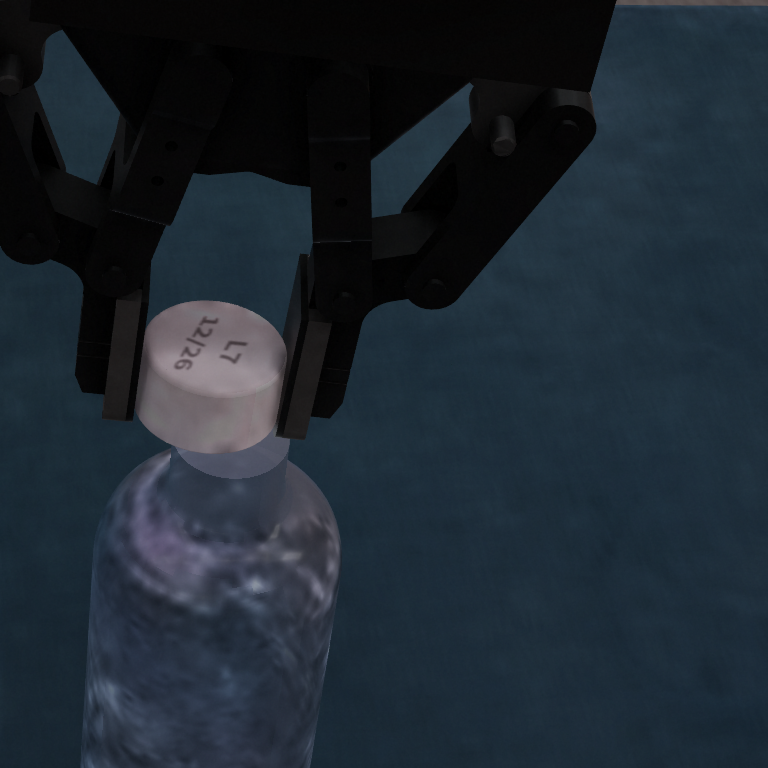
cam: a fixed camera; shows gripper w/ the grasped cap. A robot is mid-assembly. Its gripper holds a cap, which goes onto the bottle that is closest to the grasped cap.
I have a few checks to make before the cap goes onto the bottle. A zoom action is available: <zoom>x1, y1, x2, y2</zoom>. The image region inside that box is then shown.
<zoom>20, 230, 350, 560</zoom>
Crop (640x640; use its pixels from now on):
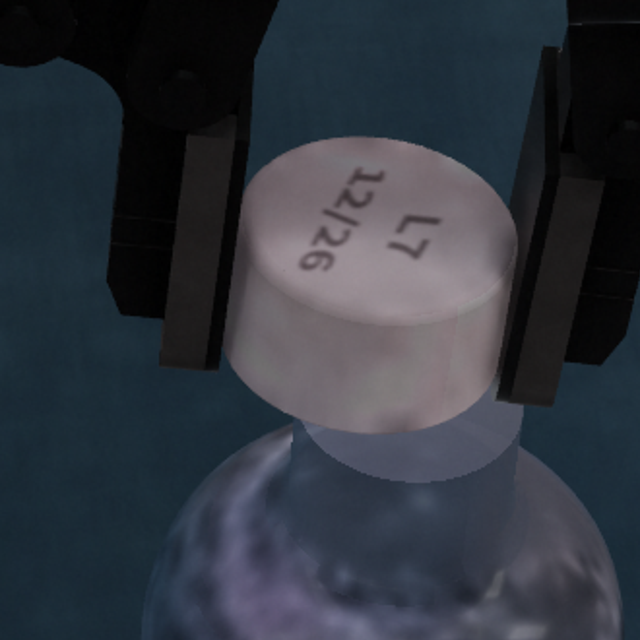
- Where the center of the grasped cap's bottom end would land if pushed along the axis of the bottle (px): (357, 370)
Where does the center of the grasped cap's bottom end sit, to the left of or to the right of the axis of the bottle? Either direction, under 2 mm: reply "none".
Left
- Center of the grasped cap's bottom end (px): (359, 339)
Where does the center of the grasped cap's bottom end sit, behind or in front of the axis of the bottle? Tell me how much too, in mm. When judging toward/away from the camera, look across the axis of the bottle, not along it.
Behind, 4 mm
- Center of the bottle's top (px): (409, 400)
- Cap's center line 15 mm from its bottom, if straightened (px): (368, 242)
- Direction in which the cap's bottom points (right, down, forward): [-0.17, 0.75, 0.64]
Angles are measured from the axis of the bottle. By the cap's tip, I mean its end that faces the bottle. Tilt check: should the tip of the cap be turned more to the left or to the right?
right
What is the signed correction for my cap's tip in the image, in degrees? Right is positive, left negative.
3.1°
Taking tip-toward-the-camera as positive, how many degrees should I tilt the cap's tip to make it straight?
-2.5 degrees
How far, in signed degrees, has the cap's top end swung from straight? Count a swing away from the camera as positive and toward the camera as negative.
+2.5°
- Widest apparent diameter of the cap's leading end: 282 px
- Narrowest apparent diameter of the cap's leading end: 185 px
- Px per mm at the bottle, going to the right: 8.8
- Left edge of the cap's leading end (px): (219, 320)
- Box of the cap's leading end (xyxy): [219, 246, 499, 435]
